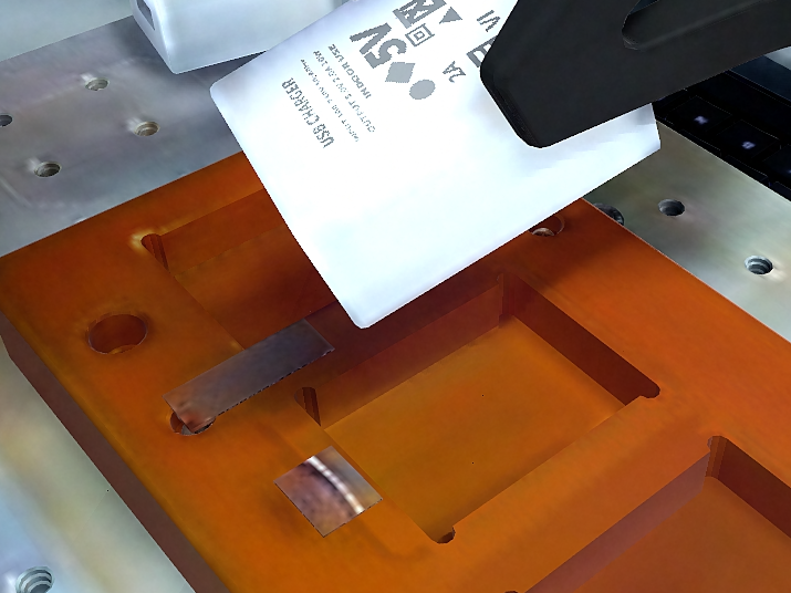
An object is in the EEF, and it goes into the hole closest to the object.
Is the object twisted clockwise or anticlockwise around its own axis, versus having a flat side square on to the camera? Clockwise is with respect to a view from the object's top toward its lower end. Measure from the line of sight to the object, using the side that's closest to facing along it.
Anticlockwise

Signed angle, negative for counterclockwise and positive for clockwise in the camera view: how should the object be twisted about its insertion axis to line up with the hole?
-13°

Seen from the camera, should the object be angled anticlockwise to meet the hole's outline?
Yes

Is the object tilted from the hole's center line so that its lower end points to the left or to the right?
Right

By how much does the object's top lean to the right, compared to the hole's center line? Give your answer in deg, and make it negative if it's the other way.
-16

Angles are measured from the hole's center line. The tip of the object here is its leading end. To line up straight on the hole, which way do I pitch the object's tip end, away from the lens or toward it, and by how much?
Toward the lens, 12°

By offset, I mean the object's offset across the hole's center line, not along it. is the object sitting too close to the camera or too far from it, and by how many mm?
too far from the camera, 4.0 mm

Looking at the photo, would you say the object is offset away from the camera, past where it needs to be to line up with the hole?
Yes
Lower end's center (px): (458, 172)
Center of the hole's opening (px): (478, 393)
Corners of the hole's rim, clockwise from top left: (288, 395), (510, 269), (665, 389), (438, 549)
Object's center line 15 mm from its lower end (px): (425, 97)
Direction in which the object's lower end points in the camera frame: [0.24, 0.53, 0.81]
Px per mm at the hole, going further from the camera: 4.6
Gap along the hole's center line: 41.1 mm
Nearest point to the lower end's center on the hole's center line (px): (478, 190)
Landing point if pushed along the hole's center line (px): (461, 375)
